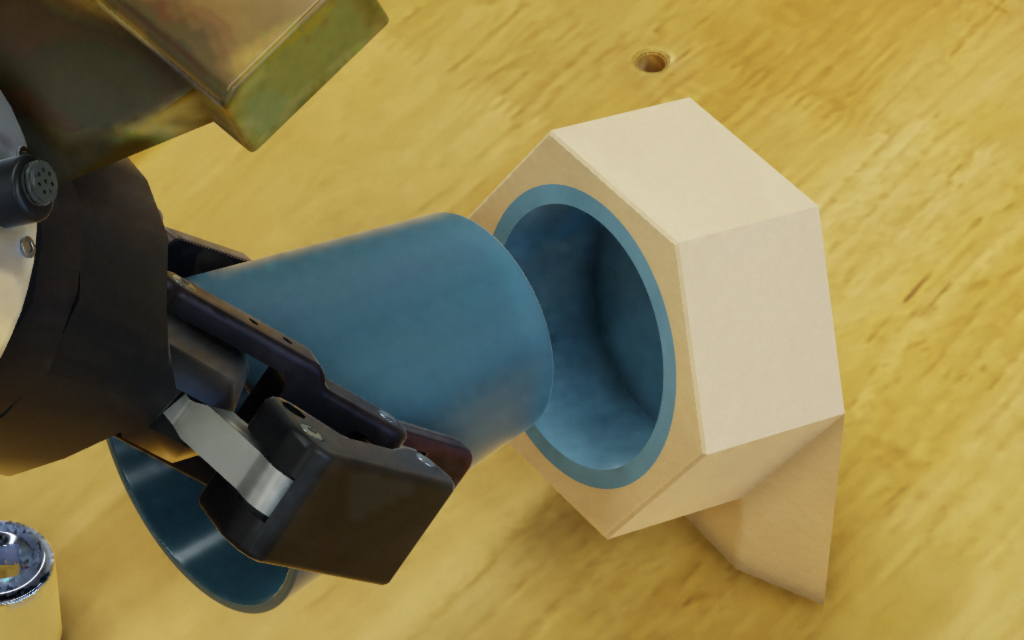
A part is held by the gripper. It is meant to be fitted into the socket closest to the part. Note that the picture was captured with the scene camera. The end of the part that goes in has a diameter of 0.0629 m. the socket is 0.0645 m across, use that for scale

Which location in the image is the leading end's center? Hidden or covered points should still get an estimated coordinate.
(482, 319)
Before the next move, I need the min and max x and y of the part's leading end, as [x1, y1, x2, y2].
[409, 210, 557, 427]
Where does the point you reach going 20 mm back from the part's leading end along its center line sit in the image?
(415, 350)
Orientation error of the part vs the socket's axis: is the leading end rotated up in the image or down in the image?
up
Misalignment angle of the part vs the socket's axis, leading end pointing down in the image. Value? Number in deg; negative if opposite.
-9
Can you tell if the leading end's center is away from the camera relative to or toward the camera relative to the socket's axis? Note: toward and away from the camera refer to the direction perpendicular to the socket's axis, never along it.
away
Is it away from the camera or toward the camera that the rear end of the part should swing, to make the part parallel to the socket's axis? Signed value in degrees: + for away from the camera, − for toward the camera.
-2
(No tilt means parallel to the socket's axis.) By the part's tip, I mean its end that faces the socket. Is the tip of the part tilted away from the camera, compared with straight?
No
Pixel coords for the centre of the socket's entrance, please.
(577, 337)
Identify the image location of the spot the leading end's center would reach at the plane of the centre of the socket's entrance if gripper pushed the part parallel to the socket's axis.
(563, 297)
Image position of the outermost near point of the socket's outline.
(655, 316)
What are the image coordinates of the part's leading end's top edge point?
(437, 211)
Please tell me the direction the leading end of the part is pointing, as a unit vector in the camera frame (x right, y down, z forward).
[0.77, -0.36, 0.53]
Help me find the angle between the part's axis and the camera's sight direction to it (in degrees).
59 degrees
